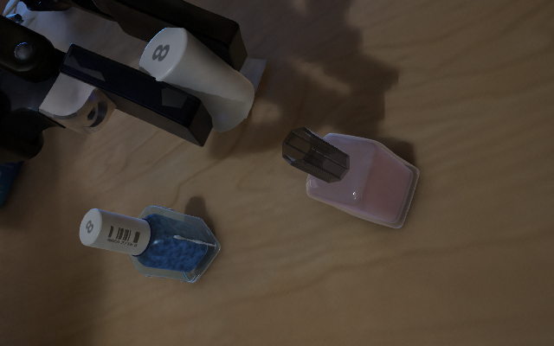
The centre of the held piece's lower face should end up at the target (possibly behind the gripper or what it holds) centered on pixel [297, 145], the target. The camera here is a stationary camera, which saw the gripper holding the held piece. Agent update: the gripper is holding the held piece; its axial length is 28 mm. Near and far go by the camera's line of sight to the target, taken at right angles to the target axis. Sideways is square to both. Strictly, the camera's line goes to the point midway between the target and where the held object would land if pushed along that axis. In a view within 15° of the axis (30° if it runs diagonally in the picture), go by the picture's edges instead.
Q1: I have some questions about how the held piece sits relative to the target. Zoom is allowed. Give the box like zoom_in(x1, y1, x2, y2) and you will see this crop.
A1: zoom_in(110, 0, 380, 270)
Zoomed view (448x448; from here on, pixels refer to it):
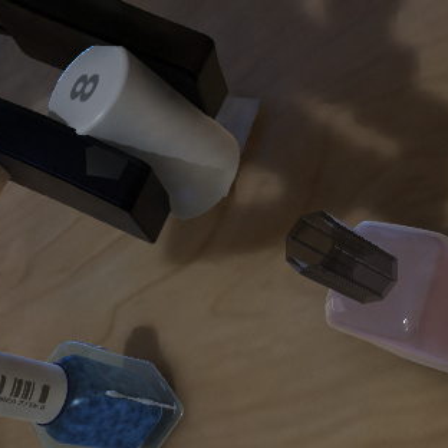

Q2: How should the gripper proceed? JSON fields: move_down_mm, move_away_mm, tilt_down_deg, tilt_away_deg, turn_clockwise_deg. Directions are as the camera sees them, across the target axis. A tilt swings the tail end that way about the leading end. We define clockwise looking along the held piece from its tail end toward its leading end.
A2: {"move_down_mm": 1.2, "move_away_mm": -4.4, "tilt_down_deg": 6, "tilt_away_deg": -1, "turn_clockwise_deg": 0}
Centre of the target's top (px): [310, 242]
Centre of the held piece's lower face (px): [200, 174]
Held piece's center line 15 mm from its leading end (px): [141, 130]
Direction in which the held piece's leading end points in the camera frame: [0.57, 0.38, 0.73]
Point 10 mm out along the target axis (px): [280, 225]
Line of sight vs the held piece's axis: 52°
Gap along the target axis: 29.6 mm
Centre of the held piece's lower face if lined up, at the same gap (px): [211, 188]
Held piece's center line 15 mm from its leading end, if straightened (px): [137, 139]
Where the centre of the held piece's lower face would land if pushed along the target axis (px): [299, 229]
